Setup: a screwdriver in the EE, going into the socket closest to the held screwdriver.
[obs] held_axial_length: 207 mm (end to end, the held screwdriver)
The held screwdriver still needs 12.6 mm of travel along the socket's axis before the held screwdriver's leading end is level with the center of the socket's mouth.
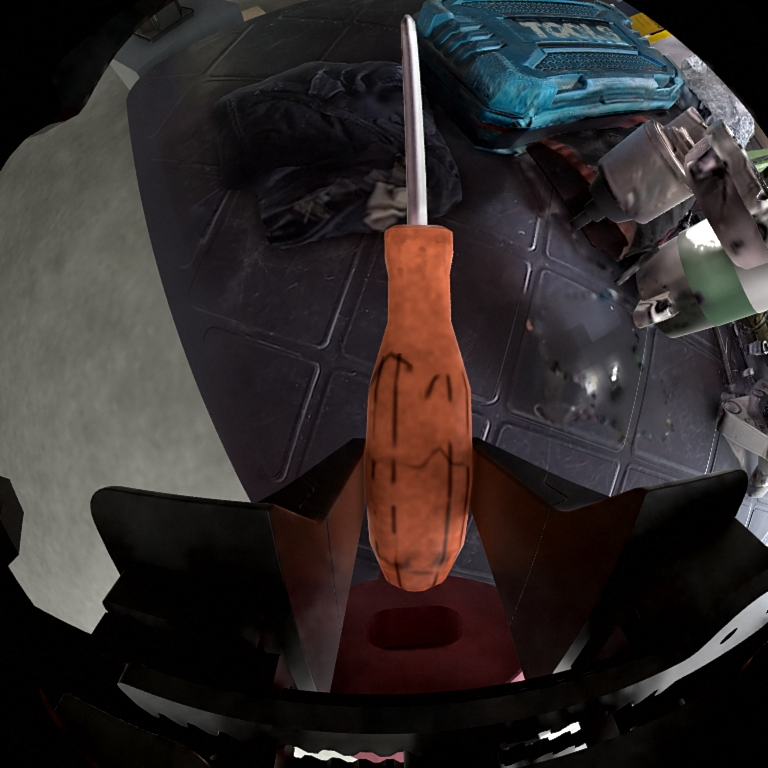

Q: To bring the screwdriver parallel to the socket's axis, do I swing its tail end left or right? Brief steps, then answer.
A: Leading end at (415, 582)
50 mm back along its center line: (419, 438)
If it were straight, that would be at (408, 434)
The difference has a component of 9.7 px right
At about 3.39 px/mm, that's 9.7 / 3.39 = 2.9 mm
Its tail end leans asin(2.9 / 50) = 3° that way, so its leading end points left
Final answer: left
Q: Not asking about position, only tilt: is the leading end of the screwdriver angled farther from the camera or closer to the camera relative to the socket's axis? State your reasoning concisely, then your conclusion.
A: If it were straight, the screwdriver would be seen about 61° from end-on
It's seen about 53° from end-on
Its tail end leans 61 - 53 = 8° closer to the camera, so its leading end points farther from the camera
Final answer: farther
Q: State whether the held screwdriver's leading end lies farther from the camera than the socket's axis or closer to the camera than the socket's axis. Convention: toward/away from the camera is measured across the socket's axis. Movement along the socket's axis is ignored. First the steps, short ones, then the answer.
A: Leading end at (415, 582), socket at (414, 626)
Gap along the axis ≈ 12.6 mm
Pushed straight in, it lands at (416, 612)
Its miss has a component of 13.6 px farther from the camera
Scale that way ≈ 1.6 px/mm
Offset = 13.6 / 1.6 = 8.5 mm
Final answer: farther
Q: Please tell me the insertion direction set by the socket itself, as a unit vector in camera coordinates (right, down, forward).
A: [0.05, 1.00, -0.05]
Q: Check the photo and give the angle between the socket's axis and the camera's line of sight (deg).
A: 54
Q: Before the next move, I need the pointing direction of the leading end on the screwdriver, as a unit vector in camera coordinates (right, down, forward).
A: [0.01, 1.00, 0.10]
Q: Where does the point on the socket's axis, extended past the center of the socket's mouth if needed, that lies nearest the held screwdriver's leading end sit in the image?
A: (413, 595)
